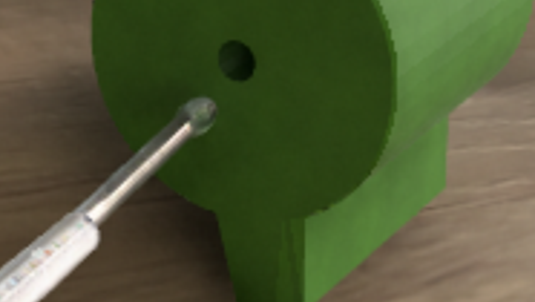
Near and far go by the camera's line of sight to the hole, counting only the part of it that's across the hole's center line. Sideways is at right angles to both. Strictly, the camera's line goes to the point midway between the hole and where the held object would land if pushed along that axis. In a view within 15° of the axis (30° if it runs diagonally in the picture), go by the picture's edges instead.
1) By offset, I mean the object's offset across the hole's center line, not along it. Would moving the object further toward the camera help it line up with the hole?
Yes
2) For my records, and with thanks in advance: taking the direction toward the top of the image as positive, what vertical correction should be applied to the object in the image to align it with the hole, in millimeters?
+2.8 mm
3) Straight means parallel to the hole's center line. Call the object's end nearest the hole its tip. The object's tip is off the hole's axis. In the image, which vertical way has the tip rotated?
Up
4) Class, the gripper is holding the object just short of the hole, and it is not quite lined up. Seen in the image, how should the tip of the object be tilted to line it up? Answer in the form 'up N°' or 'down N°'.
down 5°
